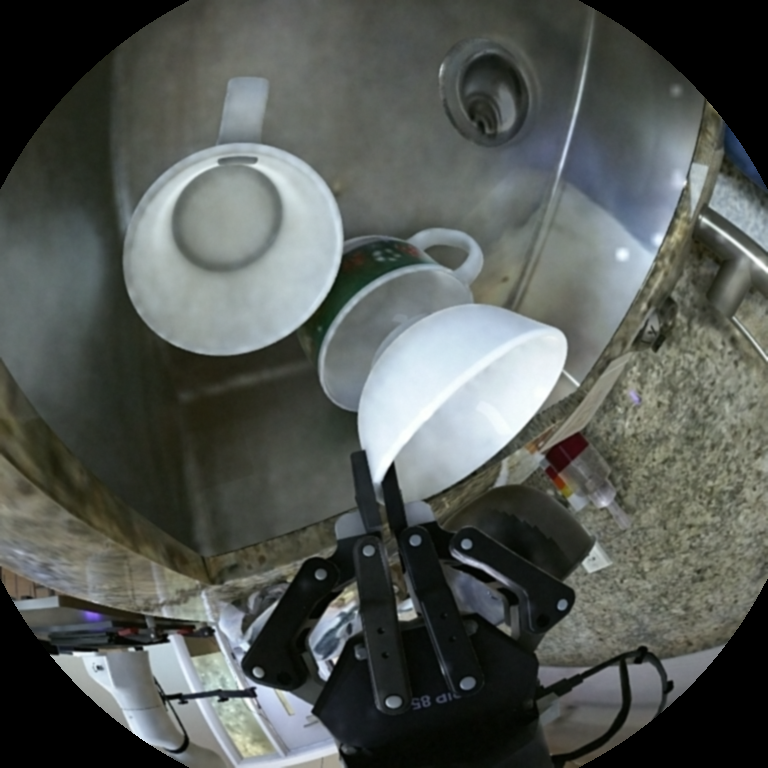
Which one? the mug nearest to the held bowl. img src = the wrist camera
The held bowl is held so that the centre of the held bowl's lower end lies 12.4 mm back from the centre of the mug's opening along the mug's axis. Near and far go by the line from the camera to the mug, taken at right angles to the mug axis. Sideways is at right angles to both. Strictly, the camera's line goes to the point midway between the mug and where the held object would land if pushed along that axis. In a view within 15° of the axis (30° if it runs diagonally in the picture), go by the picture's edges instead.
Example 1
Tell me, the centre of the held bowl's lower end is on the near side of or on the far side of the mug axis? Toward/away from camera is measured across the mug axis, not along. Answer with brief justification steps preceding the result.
Leading end at (415, 355), mug at (406, 349)
Gap along the axis ≈ 12.4 mm
Pushed straight in, it lands at (404, 343)
Its miss has a component of 5.7 px to the near side
Scale that way ≈ 0.95 px/mm
Offset = 5.7 / 0.95 = 6.0 mm
Final answer: Near side
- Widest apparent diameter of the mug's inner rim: 172 px
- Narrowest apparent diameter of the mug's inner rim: 109 px
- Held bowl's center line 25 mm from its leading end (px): (439, 382)
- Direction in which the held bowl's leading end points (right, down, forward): [-0.49, -0.65, 0.58]
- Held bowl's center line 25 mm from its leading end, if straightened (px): (438, 382)
